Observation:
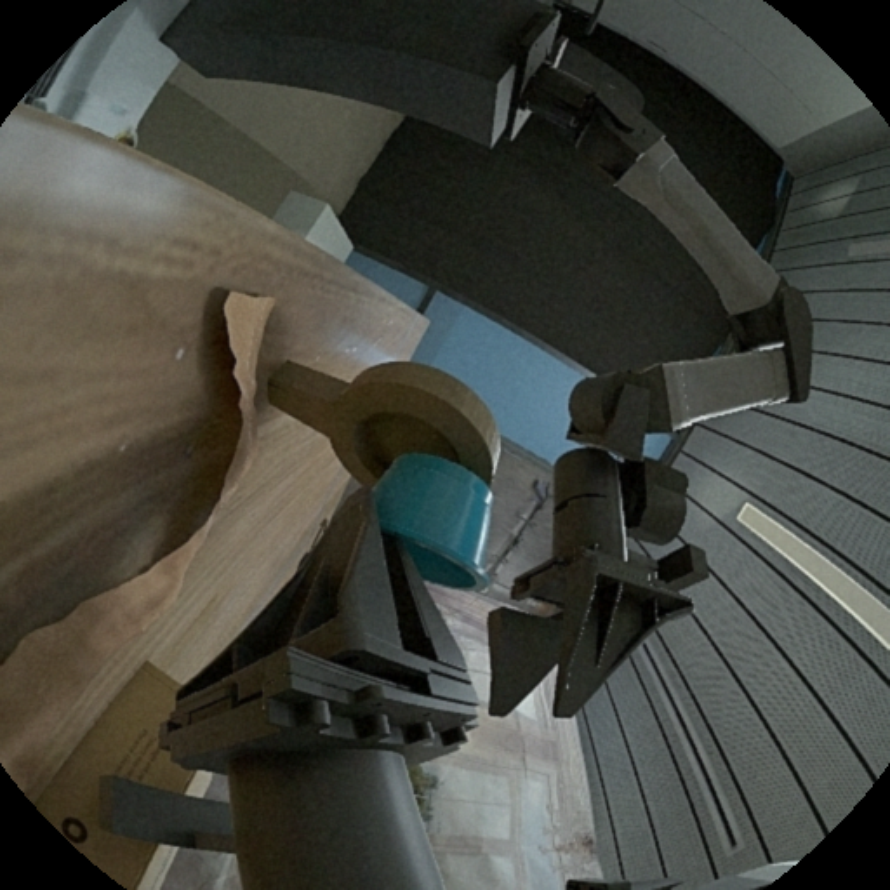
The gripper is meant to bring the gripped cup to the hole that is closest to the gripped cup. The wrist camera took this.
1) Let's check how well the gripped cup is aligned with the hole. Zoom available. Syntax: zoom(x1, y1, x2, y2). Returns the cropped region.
zoom(310, 300, 650, 640)
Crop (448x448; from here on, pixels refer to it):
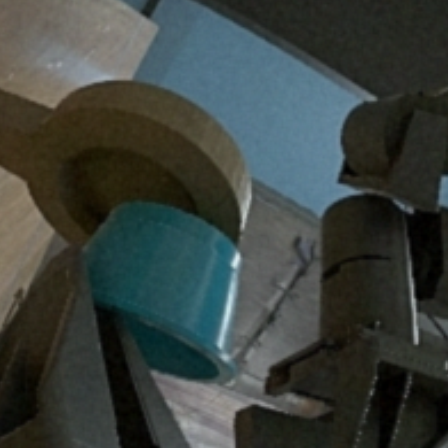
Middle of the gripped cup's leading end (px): [174, 243]
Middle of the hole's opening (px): [126, 207]
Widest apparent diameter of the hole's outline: 152 px
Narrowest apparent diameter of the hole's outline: 98 px
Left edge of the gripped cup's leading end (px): [110, 214]
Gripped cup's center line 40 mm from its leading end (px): [134, 337]
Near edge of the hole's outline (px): [145, 156]
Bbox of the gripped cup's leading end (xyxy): [109, 201, 241, 279]
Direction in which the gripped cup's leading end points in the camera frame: [0.34, -0.79, 0.51]
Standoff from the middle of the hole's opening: 8 mm
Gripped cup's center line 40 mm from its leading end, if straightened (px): [139, 329]
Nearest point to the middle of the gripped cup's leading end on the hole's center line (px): [118, 222]
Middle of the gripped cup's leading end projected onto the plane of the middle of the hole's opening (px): [180, 228]
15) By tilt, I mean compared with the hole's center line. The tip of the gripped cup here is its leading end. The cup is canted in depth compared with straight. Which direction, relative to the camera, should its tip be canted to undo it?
Away from the camera
